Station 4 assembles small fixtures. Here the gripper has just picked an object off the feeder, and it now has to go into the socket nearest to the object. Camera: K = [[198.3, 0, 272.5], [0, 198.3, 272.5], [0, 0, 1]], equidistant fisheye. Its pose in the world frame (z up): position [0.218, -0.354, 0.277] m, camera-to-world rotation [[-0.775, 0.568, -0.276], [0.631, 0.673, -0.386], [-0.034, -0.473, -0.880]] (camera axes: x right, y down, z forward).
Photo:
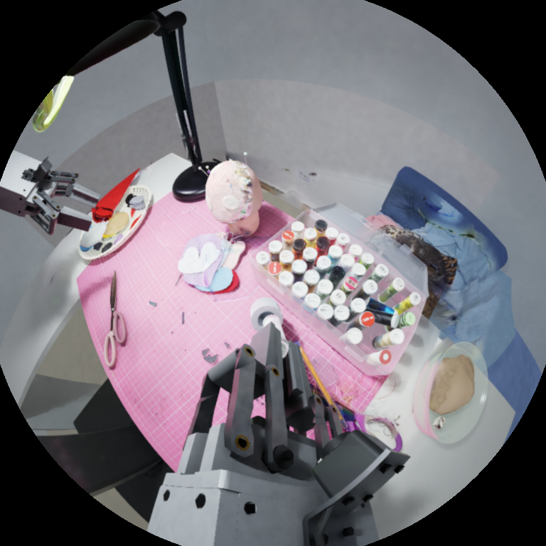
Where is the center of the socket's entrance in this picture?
[267, 320]
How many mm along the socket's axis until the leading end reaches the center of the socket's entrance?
Can't tell exactly from this far: about 0 to 12 mm. A closer look would settle it.
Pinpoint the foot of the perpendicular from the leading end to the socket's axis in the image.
[268, 323]
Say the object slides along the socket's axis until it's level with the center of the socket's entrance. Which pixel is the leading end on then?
[270, 319]
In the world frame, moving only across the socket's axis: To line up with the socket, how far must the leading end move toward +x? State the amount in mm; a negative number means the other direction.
3.4
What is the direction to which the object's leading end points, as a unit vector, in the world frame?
[-0.26, -0.54, -0.80]
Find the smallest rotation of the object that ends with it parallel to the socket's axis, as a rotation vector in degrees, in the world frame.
[-4, 2, 0]
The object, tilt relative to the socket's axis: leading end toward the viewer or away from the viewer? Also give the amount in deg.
Unclear from this view: probably between 0° and 30° away. A closer look or another angle would help.
